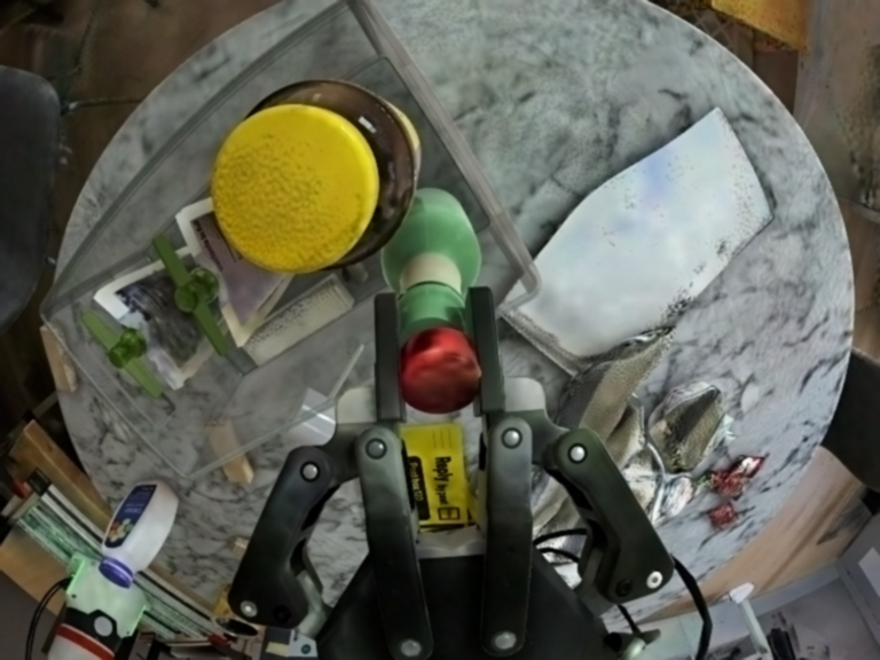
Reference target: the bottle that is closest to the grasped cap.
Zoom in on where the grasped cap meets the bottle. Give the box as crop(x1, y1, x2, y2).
crop(350, 270, 520, 440)
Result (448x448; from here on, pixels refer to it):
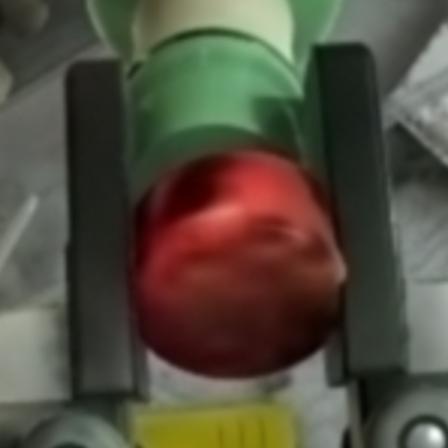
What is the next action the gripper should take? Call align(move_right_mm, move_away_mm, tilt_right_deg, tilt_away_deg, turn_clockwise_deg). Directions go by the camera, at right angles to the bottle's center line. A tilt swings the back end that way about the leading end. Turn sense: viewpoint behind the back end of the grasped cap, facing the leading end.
align(-2.1, -1.6, -1, -10, 0)
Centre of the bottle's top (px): [214, 207]
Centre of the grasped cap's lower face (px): [233, 231]
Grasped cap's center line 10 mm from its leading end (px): [237, 292]
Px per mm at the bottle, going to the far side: 7.5
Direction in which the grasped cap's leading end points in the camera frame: [-0.04, -0.61, 0.79]
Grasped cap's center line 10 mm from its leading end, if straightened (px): [235, 279]
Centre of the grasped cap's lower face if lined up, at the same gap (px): [214, 219]
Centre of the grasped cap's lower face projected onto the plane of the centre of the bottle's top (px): [232, 219]
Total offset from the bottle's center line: 2.6 mm
